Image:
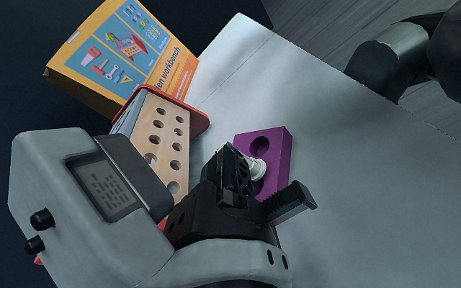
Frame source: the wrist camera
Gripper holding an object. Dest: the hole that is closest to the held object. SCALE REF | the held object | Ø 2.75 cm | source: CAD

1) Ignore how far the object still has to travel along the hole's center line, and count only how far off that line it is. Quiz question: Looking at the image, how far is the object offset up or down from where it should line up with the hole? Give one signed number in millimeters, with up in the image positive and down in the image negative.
+17 mm

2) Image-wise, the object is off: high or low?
High

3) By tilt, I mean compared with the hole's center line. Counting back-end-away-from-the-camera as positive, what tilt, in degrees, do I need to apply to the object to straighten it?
-16 degrees

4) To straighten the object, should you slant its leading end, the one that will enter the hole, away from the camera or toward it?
away
